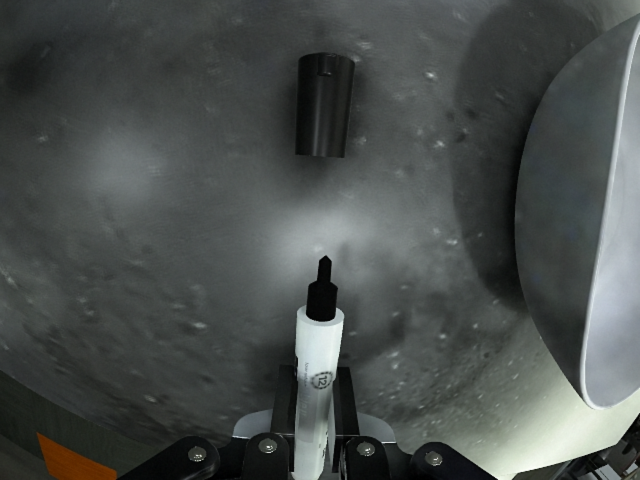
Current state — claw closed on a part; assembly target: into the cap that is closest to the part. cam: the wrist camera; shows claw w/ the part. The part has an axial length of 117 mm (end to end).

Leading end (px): (326, 254)
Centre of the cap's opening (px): (319, 156)
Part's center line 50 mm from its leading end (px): (314, 379)
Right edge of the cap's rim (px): (336, 157)
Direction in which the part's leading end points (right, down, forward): [0.08, -0.96, -0.27]
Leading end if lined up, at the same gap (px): (313, 246)
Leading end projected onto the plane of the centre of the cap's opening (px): (333, 157)
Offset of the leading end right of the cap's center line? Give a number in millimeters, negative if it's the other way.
4.3
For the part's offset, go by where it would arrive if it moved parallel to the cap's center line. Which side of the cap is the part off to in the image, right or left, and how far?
Right, 4.3 mm
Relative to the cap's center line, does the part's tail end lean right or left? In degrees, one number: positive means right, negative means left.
0
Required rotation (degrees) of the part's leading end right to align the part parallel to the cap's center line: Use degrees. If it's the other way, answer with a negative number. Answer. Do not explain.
0
